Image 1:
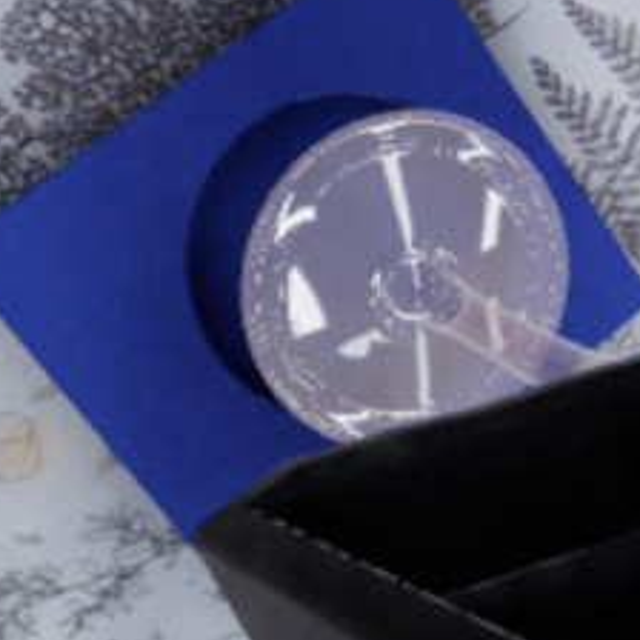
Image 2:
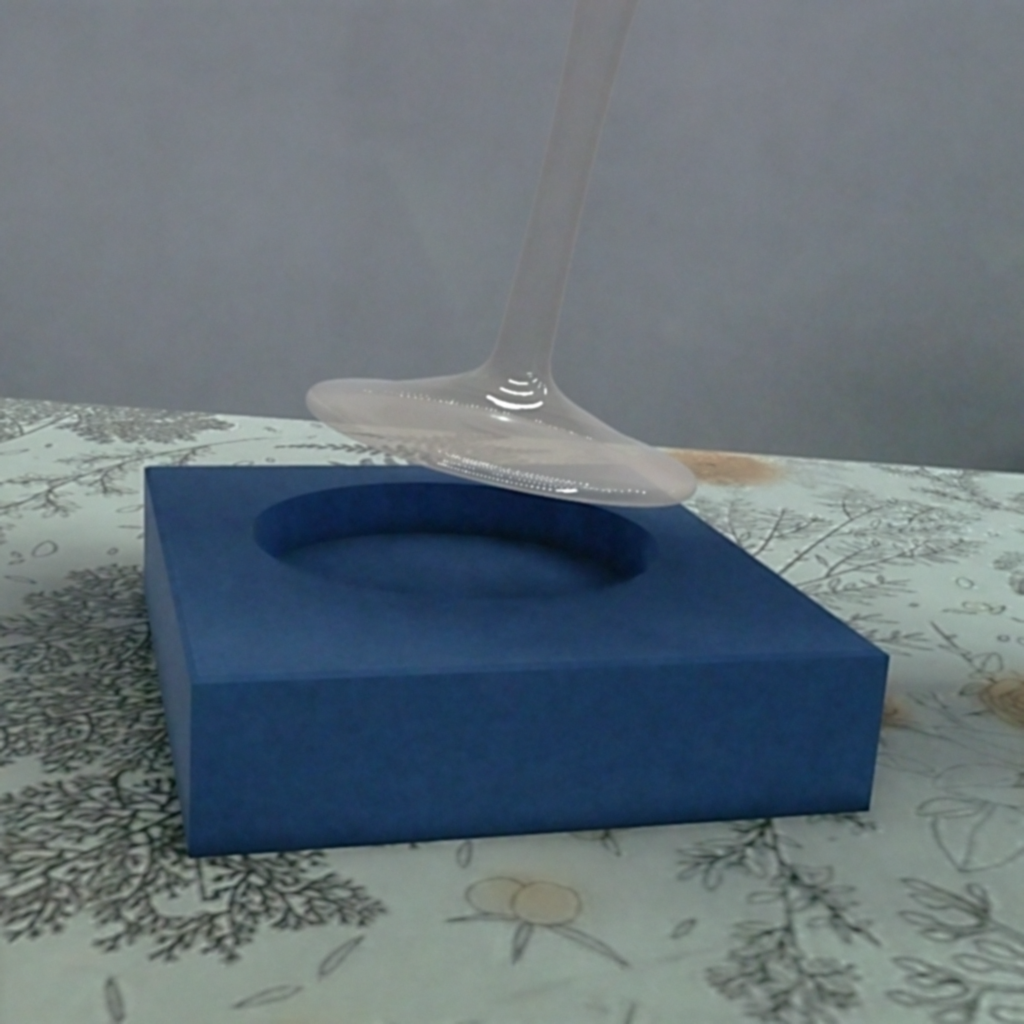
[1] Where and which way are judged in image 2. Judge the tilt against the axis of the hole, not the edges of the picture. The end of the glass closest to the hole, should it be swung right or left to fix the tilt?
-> It should be swung right.

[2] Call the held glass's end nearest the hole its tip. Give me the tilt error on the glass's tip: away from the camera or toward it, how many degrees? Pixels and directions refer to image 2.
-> Toward the camera, 2.2°

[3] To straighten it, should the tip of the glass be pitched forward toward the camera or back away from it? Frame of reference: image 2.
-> The tip should be pitched back away from the camera.

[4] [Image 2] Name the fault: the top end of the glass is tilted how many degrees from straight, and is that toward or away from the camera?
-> 2.2 degrees away from the camera

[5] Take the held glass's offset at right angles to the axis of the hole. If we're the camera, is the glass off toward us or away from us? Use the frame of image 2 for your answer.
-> away from us

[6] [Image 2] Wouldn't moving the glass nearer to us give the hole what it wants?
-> Yes

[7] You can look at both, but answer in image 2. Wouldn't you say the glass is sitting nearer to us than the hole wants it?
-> No

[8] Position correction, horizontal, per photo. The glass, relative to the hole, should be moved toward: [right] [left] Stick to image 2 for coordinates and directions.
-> Left

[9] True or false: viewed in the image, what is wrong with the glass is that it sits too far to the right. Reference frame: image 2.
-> True
